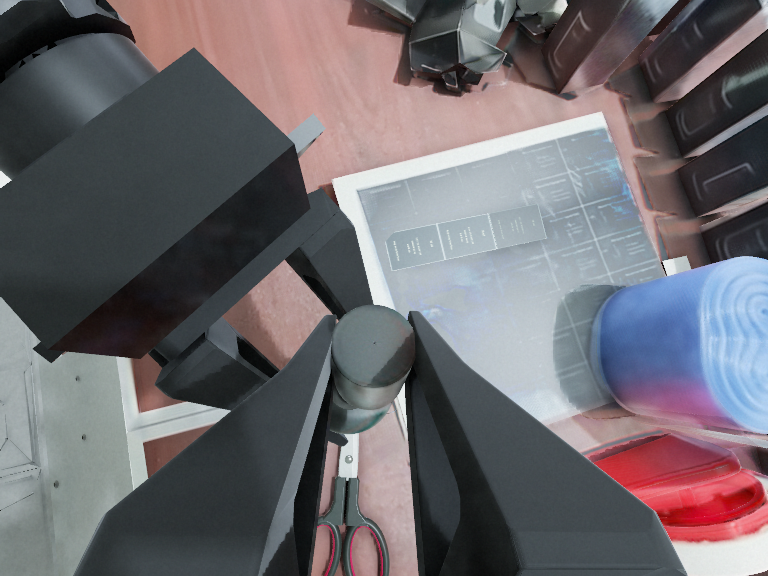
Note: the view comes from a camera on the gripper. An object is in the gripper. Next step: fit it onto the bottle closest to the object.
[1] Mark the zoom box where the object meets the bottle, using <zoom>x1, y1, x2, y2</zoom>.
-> <zoom>290, 320, 400, 430</zoom>
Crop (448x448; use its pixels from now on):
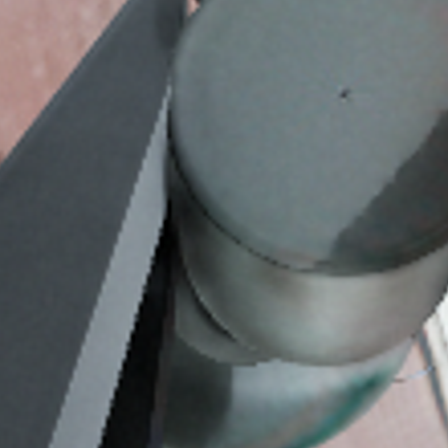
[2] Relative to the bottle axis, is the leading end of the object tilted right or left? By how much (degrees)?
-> right, 1°
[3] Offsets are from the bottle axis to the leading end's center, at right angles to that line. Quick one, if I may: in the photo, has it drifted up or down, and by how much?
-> Up, 4.5 mm
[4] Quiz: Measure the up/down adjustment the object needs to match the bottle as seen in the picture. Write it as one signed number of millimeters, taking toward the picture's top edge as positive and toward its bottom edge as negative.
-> -4.5 mm
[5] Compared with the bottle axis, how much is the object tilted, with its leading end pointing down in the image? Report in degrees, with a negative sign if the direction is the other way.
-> 16
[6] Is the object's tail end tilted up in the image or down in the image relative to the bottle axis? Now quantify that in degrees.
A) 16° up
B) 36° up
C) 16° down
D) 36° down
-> A
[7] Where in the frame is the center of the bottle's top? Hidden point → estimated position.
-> (249, 282)
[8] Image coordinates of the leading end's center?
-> (322, 223)
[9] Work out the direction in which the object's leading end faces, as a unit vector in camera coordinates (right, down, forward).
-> [-0.07, 0.45, 0.89]
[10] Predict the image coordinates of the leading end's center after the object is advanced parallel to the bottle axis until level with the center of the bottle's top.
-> (319, 222)
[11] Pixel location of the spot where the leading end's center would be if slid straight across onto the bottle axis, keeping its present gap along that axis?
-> (249, 286)
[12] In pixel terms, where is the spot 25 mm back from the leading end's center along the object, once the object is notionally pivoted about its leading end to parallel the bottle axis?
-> (344, 229)
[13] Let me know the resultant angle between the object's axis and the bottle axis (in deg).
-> 16°
